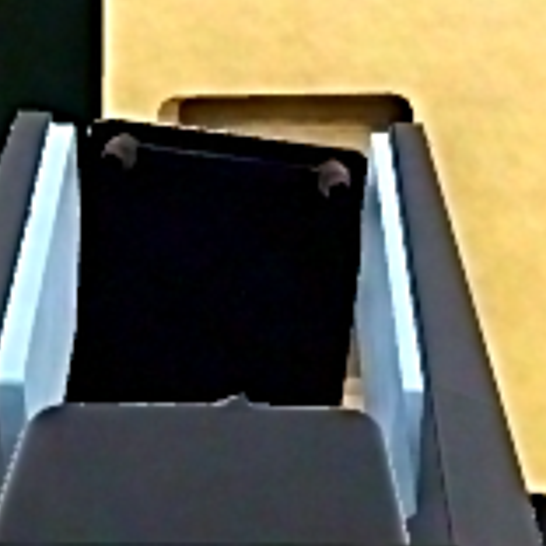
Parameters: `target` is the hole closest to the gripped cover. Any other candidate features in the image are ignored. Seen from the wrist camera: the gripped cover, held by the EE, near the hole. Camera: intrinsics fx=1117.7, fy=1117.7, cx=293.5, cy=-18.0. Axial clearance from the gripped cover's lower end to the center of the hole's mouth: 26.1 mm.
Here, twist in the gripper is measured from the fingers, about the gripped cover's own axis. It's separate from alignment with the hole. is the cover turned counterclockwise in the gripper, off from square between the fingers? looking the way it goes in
no

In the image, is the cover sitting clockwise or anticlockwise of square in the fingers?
clockwise

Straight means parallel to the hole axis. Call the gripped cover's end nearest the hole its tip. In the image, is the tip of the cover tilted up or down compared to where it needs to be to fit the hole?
up

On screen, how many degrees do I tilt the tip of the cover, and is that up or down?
4°, down

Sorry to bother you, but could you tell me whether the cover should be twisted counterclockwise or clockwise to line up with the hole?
Counterclockwise

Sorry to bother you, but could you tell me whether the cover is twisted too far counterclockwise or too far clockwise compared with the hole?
Clockwise

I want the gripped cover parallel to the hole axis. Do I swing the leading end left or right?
Right

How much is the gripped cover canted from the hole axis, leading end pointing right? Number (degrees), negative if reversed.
-15

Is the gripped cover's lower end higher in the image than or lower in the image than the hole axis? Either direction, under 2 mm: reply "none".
Lower

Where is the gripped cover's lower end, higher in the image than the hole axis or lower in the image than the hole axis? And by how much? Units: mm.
Lower, 3 mm

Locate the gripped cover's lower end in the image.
(210, 290)

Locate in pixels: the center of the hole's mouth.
(283, 241)

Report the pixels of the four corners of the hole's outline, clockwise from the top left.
(156, 95), (413, 92), (420, 400), (156, 386)

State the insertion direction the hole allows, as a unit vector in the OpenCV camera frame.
[0.23, 0.08, 0.97]

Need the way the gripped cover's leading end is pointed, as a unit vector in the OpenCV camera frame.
[-0.04, 0.02, 1.00]

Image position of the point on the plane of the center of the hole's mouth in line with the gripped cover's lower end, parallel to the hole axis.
(259, 260)

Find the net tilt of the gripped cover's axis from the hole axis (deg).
15°
